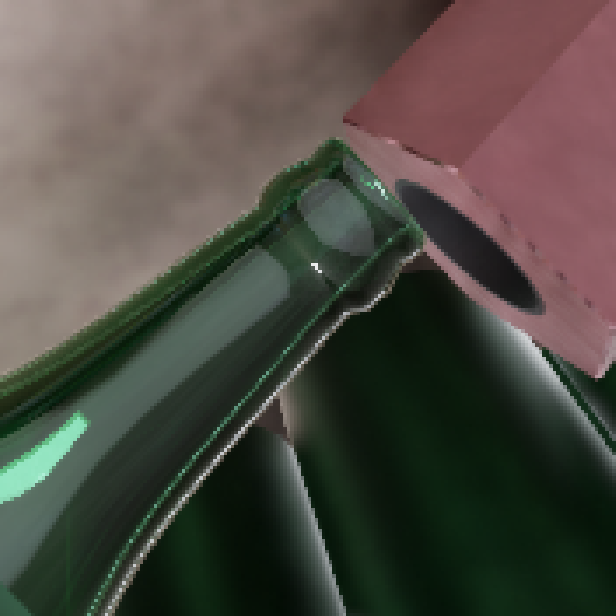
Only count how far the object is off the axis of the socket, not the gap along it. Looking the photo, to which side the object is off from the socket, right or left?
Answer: Left
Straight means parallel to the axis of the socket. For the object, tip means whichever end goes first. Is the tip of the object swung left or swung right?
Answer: It's swung right.
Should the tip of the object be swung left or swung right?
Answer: It should be swung left.
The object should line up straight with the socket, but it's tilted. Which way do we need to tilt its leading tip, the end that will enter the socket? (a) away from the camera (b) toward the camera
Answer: a
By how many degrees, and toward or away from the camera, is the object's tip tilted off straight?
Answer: 9 degrees, toward the camera.
